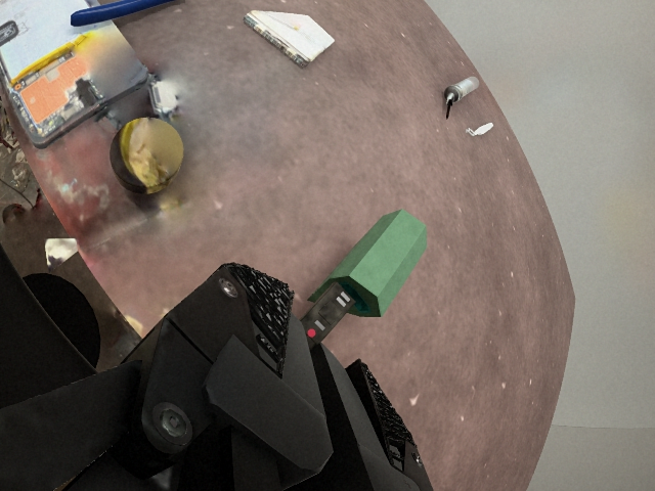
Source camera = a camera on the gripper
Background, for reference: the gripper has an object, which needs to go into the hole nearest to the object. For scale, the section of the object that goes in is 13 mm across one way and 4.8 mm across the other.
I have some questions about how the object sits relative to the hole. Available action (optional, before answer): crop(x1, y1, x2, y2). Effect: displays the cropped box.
crop(250, 220, 380, 350)
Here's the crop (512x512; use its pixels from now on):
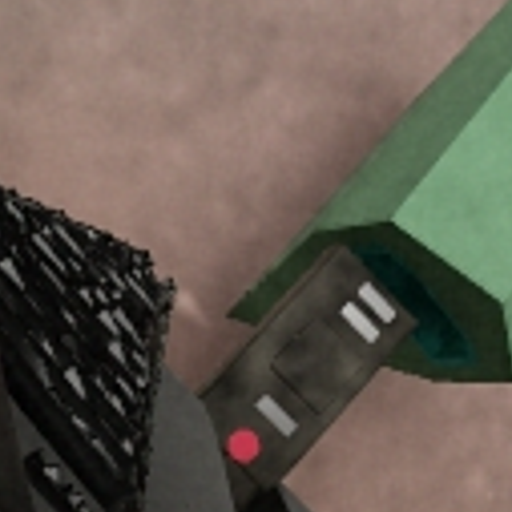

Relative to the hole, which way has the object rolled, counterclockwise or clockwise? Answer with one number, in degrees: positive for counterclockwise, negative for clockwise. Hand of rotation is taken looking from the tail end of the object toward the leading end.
+9

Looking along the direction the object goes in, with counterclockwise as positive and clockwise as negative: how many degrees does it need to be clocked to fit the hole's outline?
-9°

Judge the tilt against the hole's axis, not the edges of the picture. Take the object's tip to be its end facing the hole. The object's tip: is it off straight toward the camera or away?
Toward, by 7°.

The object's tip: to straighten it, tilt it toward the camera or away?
Away, by 7°.

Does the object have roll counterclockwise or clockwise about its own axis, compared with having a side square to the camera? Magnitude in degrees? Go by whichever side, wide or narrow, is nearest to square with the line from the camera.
16° clockwise

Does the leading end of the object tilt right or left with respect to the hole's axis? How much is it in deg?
3° right

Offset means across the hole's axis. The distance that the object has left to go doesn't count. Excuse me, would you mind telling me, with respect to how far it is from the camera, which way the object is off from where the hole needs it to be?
Too near the camera
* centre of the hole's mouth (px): [414, 307]
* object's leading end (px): [375, 283]
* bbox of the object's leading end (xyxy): [332, 241, 419, 324]
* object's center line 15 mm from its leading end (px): [289, 380]
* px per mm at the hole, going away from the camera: 4.1
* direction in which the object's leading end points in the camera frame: [0.64, -0.65, 0.41]
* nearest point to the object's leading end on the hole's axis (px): [407, 317]
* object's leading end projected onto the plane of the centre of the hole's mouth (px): [384, 273]
